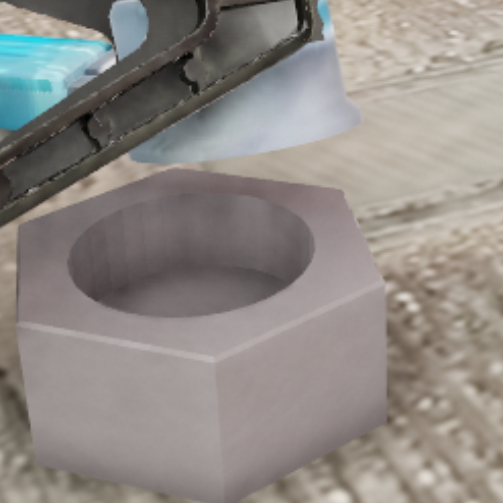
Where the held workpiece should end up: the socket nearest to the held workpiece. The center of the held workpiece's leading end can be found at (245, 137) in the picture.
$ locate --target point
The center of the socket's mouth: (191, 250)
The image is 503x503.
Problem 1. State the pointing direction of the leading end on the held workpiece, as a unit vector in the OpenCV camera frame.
[0.16, 0.97, 0.19]

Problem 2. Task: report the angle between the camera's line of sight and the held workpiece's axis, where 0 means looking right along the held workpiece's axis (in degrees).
82

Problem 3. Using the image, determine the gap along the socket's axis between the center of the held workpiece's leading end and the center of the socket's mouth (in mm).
14

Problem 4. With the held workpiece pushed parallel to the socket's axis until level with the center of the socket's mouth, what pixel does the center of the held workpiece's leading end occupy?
(250, 223)

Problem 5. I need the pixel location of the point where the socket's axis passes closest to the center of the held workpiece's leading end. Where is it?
(184, 162)

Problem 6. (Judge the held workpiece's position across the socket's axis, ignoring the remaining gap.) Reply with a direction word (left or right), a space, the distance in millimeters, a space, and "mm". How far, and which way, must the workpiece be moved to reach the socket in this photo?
left 9 mm

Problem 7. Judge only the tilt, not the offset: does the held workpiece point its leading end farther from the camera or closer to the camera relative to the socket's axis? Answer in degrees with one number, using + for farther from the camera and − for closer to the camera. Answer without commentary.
-16

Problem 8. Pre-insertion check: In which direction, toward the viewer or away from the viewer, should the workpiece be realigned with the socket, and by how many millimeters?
Toward the viewer, 7 mm

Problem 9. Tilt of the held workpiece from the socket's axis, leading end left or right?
right

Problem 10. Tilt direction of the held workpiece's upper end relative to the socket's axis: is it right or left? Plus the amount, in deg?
5° left

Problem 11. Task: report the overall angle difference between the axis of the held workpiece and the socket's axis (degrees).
17
